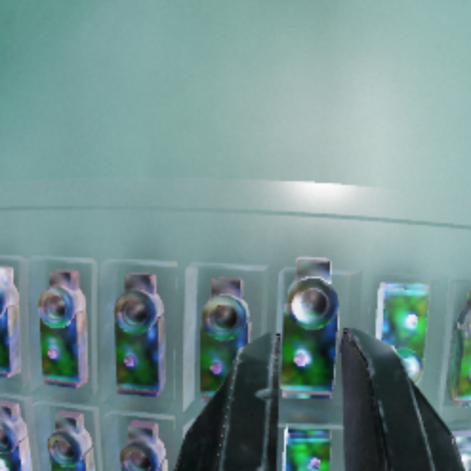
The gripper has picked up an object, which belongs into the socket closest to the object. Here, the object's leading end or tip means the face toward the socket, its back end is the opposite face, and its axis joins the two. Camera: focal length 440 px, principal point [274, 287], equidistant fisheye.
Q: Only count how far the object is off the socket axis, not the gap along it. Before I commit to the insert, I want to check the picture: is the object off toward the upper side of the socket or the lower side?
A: It's off toward the upper side in the picture.
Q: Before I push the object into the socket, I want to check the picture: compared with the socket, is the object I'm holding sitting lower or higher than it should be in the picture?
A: higher
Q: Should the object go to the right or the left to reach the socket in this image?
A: The right
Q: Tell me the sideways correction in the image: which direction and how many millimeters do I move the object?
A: Right, 2.3 mm
